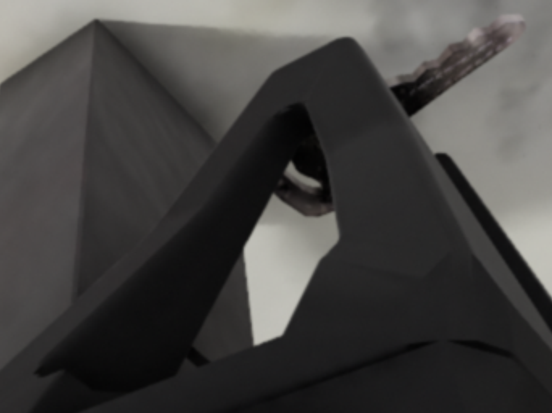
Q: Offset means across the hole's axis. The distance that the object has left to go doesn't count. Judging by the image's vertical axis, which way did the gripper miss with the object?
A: Up
